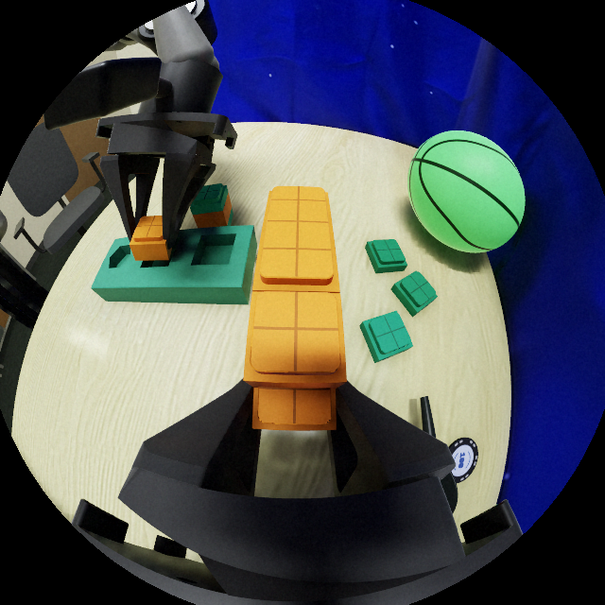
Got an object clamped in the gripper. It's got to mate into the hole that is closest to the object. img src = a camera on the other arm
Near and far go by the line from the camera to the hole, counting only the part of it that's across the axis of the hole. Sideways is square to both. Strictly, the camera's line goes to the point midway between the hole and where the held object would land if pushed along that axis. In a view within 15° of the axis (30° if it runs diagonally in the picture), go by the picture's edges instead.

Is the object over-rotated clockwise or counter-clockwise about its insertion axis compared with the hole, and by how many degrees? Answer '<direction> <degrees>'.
counter-clockwise 10
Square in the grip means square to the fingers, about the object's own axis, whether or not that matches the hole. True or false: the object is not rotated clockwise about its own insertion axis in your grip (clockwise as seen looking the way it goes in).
True
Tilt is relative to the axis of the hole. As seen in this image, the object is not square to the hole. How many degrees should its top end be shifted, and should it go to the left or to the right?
13 degrees, to the left
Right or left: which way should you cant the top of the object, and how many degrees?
Left, 13 degrees
